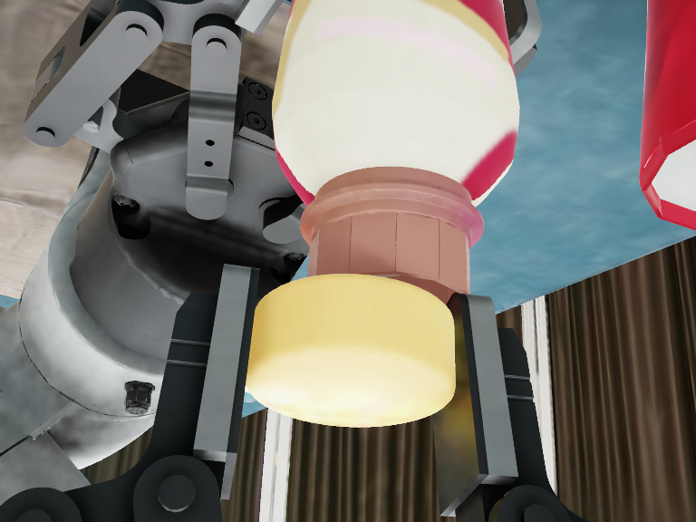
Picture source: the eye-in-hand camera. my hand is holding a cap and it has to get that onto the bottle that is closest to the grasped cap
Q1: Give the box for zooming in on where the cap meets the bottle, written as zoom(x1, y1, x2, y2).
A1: zoom(170, 122, 570, 522)
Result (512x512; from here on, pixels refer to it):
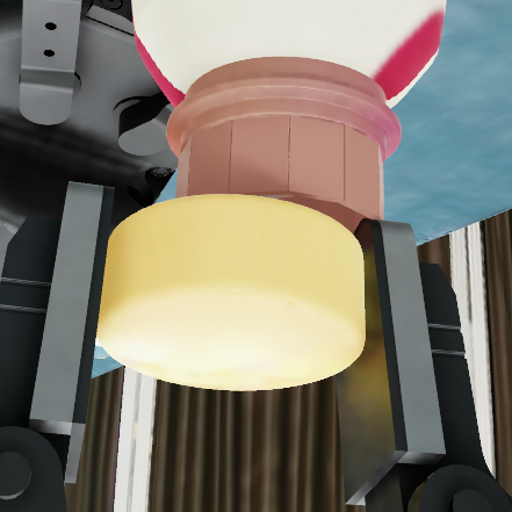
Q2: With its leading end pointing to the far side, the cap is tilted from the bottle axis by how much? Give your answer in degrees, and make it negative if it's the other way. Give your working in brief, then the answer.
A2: If it were straight, the cap would be seen about 71° from end-on
It's seen about 64° from end-on
Its back end leans 71 - 64 = 7° to the near side, so its leading end points to the far side
Answer: 7
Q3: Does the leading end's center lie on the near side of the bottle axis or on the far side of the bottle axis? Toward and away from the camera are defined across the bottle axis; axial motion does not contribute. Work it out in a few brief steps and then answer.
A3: Leading end at (236, 247), bottle at (278, 232)
Gap along the axis ≈ 4.5 mm
Pushed straight on, it lands at (238, 219)
Its miss has a component of 10.7 px to the near side
Scale that way ≈ 2.25 px/mm
Offset = 10.7 / 2.25 = 4.8 mm
Answer: near side
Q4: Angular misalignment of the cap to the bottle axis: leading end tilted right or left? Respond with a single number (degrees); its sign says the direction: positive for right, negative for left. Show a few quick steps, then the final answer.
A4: Leading end at (236, 247)
10 mm back along its center line: (234, 309)
If it were straight, that would be at (232, 312)
The difference has a component of 1.7 px right
At about 6.81 px/mm, that's 1.7 / 6.81 = 0.2 mm
Its back end leans asin(0.2 / 10) = 1° that way, so its leading end points left
Answer: -1
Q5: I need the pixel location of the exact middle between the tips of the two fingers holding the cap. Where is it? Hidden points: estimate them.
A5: (230, 264)
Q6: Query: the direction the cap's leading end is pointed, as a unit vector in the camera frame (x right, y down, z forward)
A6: [0.04, -0.86, 0.51]
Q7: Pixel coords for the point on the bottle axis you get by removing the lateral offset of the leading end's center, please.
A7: (277, 260)
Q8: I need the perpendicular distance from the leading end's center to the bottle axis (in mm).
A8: 7.9 mm
